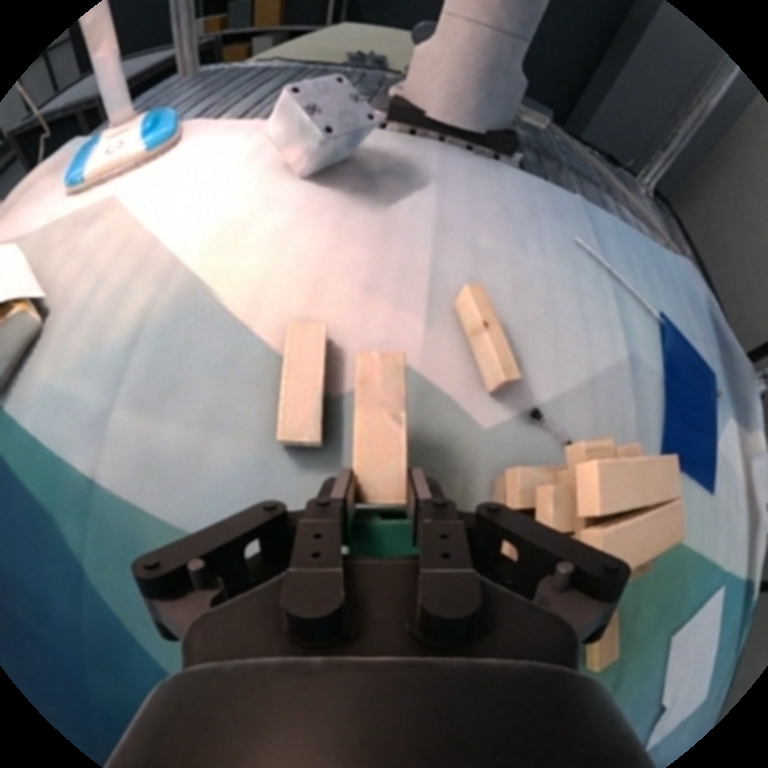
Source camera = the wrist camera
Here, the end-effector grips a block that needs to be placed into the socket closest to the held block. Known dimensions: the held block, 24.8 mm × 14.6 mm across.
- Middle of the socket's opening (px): (406, 515)
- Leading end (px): (380, 504)
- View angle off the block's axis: 89°
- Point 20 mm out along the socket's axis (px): (408, 473)
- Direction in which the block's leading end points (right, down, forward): [-0.01, 0.94, -0.35]
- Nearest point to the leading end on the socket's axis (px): (407, 505)
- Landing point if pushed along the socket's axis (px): (380, 513)
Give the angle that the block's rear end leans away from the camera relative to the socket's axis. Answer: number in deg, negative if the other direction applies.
11
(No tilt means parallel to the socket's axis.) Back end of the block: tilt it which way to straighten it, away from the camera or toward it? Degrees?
Toward the camera, 11°
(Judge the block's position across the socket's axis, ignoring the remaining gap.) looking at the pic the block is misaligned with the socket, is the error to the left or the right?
to the left
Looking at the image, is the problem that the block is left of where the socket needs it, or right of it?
It's left of it.
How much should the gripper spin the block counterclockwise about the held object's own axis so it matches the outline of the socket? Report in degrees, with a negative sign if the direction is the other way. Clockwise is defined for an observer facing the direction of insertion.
13
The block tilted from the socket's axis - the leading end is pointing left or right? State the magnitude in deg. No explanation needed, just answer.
1° right
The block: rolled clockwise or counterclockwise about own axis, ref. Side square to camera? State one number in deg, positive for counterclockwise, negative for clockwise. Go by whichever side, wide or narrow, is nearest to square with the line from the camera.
-5
